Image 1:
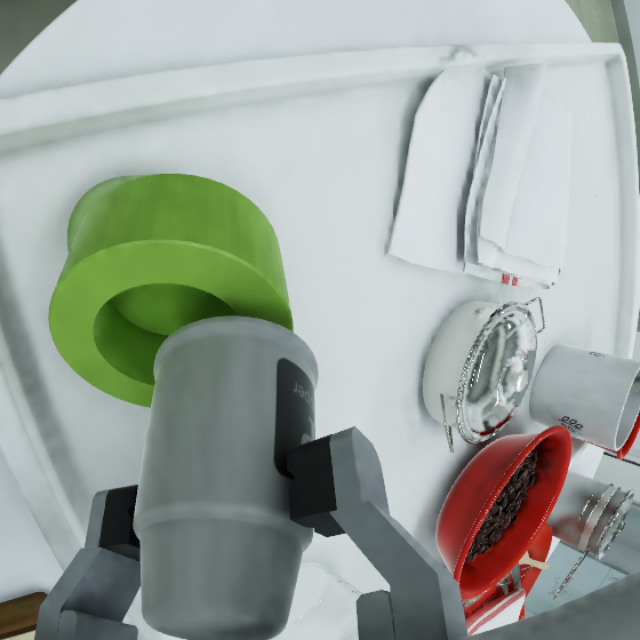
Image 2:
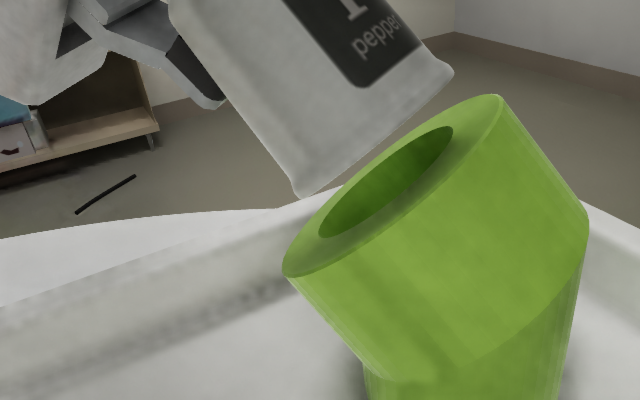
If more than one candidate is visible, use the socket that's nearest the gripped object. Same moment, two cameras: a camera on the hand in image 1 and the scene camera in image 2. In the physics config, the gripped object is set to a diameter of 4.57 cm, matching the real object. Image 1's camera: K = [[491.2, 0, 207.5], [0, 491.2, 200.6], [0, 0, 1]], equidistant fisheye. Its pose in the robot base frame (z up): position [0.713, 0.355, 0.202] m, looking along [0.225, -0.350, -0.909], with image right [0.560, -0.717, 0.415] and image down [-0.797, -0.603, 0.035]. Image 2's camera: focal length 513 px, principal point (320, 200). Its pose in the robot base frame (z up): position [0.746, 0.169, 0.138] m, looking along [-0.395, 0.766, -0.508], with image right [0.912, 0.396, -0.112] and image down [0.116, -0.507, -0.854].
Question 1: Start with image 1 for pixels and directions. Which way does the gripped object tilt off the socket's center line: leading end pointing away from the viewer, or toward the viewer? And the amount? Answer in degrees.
1 deg away

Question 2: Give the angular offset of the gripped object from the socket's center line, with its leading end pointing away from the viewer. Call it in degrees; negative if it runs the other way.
1

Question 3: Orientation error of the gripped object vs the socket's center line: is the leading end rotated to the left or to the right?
right

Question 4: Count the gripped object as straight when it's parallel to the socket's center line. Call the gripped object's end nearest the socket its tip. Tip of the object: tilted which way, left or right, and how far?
5° to the right

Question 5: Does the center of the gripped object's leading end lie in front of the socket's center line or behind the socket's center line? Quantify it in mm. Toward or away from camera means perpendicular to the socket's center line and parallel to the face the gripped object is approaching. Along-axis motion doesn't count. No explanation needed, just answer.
2 mm in front

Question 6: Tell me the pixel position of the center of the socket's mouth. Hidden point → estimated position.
(169, 341)

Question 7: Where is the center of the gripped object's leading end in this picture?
(236, 373)

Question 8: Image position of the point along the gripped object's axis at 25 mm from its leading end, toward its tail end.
(230, 448)

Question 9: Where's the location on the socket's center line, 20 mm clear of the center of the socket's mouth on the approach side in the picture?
(164, 394)

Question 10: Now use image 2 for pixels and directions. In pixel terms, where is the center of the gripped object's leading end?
(375, 138)

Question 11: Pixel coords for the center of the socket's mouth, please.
(382, 180)

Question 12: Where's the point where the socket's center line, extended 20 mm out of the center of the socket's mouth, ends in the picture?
(336, 125)

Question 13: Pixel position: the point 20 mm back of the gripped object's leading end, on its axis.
(321, 71)

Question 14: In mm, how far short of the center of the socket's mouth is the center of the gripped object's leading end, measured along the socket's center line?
13 mm

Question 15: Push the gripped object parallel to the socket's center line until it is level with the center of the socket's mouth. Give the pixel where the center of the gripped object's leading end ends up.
(409, 180)

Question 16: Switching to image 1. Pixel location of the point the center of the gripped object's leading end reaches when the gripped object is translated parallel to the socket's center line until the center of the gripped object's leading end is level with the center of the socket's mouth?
(234, 339)
